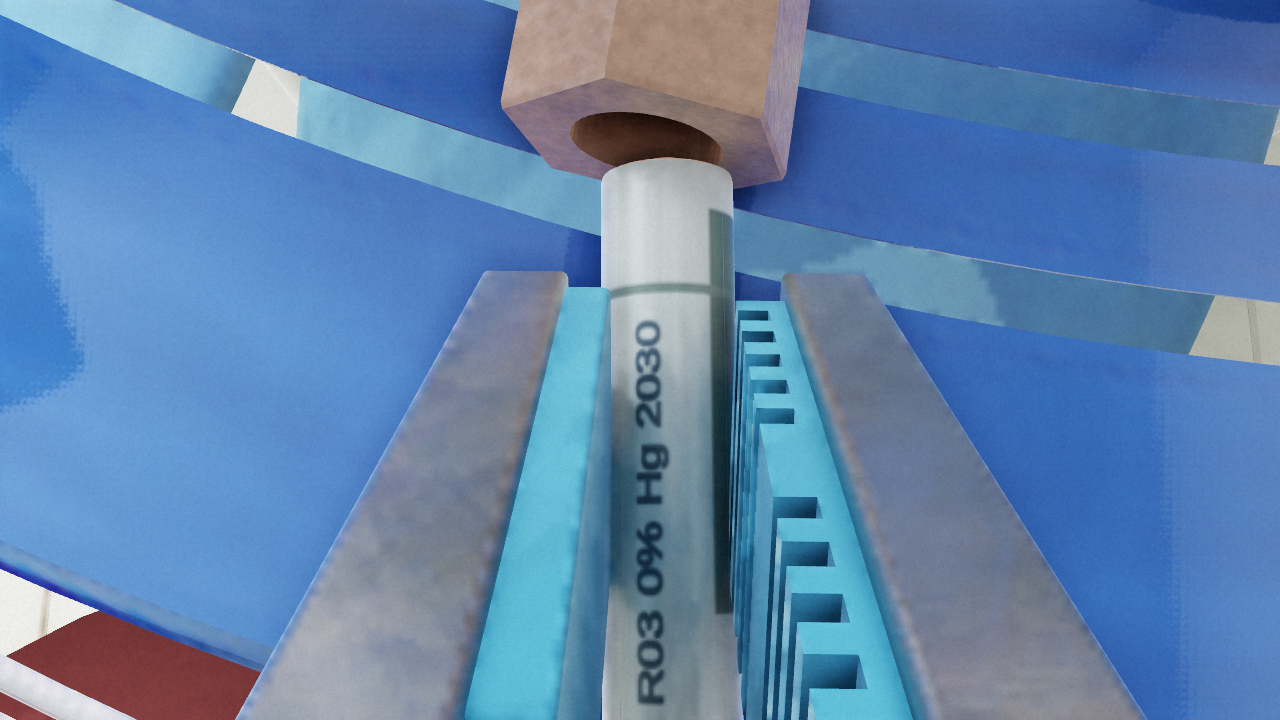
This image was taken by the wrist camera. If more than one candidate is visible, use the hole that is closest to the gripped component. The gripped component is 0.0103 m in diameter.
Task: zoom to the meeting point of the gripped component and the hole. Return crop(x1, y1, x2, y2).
crop(360, 30, 1010, 680)
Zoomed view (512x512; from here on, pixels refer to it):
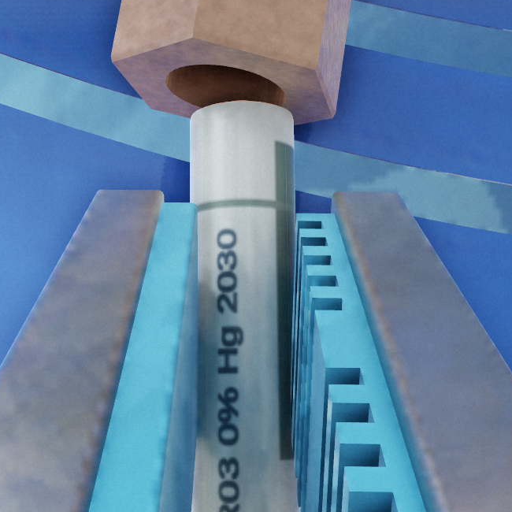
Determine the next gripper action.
Swing the gripped component's tail end 9.5 deg to the left and 2.6 deg nearer to the camera, pivoting on its leading end. Move the gripped component 2 mm to the left and 2 mm nearer to the camera. Then guide it straight in.
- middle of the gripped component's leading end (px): (241, 105)
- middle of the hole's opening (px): (225, 91)
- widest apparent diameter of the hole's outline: 122 px
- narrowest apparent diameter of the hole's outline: 46 px
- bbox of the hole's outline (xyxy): [165, 64, 285, 114]
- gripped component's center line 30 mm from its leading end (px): (244, 410)
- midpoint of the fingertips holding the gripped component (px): (245, 311)
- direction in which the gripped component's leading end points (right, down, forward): [-0.01, -0.99, 0.15]
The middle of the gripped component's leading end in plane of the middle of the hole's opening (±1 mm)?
yes
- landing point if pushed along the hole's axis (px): (242, 100)
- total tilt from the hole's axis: 9.8 deg
